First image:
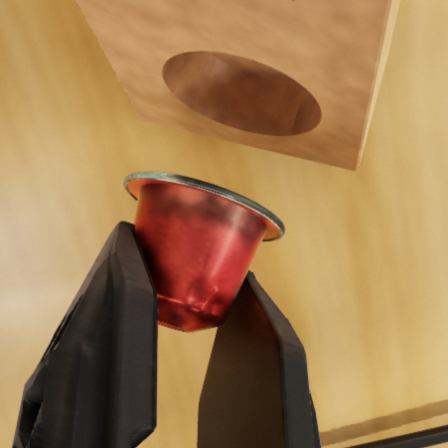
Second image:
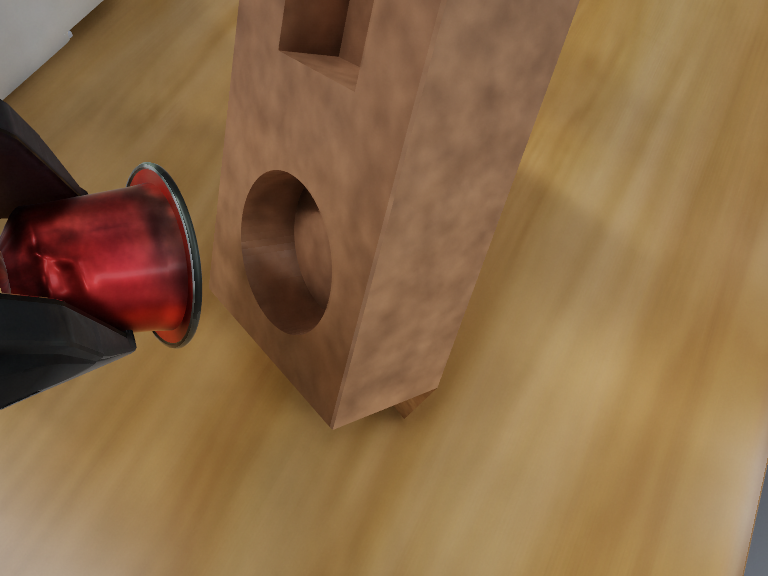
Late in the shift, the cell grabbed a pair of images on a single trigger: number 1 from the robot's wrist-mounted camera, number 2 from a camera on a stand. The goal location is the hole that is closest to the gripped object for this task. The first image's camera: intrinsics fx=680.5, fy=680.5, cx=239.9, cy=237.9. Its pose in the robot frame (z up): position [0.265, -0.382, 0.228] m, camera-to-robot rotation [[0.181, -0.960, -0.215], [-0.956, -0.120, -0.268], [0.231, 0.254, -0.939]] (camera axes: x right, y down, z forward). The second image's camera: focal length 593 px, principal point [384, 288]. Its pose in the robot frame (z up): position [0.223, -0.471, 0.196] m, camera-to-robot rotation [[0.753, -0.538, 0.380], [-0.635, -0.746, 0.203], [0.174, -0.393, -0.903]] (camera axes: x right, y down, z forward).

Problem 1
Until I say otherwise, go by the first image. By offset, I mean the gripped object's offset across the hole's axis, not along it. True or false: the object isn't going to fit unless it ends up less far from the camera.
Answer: False
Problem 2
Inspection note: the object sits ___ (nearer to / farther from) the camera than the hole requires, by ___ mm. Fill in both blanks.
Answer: Nearer to, 4 mm
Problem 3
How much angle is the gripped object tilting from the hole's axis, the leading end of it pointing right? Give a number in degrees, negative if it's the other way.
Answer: 0
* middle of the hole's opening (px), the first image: [241, 97]
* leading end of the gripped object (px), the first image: [205, 205]
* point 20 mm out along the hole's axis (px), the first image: [216, 174]
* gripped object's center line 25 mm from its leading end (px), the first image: [169, 313]
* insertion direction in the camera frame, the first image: [0.28, -0.93, 0.23]
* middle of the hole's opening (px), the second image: [282, 254]
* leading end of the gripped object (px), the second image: [163, 256]
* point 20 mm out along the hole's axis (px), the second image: [201, 266]
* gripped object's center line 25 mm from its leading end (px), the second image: [20, 276]
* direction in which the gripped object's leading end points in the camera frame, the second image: [0.75, -0.17, 0.64]
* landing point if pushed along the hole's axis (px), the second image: [285, 240]
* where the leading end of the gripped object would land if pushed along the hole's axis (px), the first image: [241, 89]
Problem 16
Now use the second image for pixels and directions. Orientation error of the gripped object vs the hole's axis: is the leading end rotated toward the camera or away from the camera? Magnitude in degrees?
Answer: toward, 1 deg
